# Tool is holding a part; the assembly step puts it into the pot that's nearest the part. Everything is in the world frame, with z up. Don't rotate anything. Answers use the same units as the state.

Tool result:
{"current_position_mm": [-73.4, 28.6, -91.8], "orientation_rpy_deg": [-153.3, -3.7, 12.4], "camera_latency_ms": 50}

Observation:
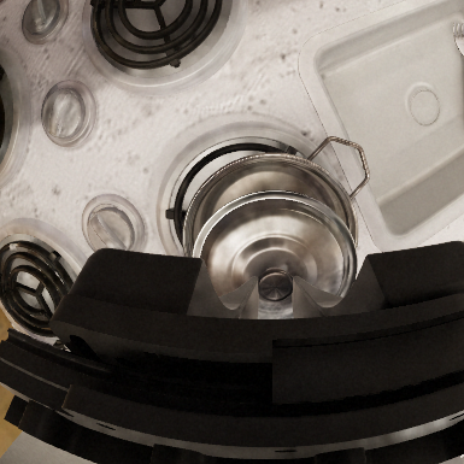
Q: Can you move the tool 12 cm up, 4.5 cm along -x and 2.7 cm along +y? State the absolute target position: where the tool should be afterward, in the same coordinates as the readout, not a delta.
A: [-118.4, 55.6, 28.2]
